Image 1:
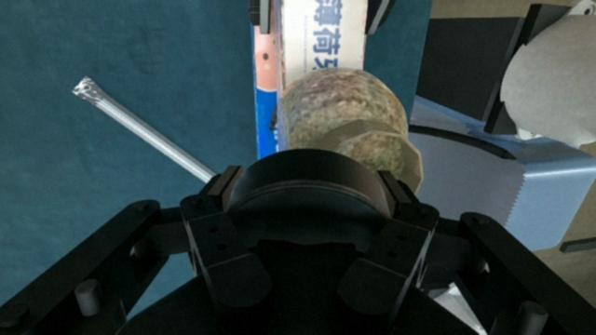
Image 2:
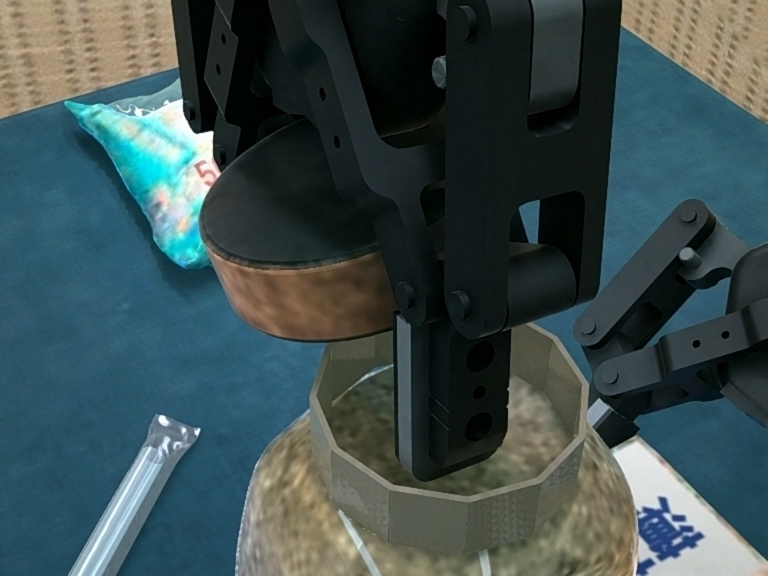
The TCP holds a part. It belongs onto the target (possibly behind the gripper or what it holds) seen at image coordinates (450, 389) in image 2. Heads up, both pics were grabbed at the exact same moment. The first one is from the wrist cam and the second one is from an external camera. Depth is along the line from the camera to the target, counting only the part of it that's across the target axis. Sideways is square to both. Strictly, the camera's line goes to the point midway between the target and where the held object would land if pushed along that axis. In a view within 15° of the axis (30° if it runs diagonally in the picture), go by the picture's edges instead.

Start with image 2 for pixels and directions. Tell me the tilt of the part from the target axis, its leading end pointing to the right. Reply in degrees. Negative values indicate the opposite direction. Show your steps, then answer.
Leading end at (369, 248)
10 mm back along its center line: (356, 211)
If it were straight, that would be at (369, 212)
The difference has a component of 13.7 px to the left
At about 4.64 px/mm, that's 13.7 / 4.64 = 3.0 mm
Its rear end leans asin(3.0 / 10) = 17° that way, so its leading end points to the right
So: 17
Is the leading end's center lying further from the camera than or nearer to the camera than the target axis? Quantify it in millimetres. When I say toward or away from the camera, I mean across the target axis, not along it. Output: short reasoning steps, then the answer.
Image 2: leading end at (369, 248), target at (450, 389)
Image 1: leading end at (307, 208), target at (369, 186)
Let g be the gap along the axis, d the offset away from image 2's camera, and s the offset to the right in image 2
s ≈ -18.8 mm
In image 2 it looks 29.4 mm out along the axis: 0.69 g + 0.72 d + 0.04 s = 29.4
In image 1 it looks -8.1 mm out along the axis: 0.63 g - 0.74 d - 0.23 s = -8.1
Solving: g = 13.9 mm, d = 28.6 mm
So: further, 28.6 mm
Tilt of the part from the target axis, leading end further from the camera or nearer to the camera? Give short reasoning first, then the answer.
Leading end at (369, 248)
10 mm back along its center line: (356, 211)
If it were straight, that would be at (369, 212)
The difference has a component of 2.2 px further from the camera
At about 2.84 px/mm, that's 2.2 / 2.84 = 0.8 mm
Its rear end leans asin(0.8 / 10) = 5° that way, so its leading end points nearer to the camera
So: nearer
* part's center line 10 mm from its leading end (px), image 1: (306, 226)
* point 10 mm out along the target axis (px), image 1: (377, 197)
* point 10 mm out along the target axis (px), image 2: (453, 356)
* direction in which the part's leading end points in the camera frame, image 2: [0.27, 0.78, 0.56]
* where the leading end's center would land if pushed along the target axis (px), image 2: (368, 295)
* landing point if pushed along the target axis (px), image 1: (301, 192)
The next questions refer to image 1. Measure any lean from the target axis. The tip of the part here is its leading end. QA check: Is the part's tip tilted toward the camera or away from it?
The tip is tilted 4° toward the camera.
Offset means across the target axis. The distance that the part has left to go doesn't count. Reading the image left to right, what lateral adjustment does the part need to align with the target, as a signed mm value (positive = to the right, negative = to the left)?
+29.8 mm
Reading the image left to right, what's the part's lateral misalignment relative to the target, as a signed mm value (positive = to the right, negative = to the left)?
-29.8 mm
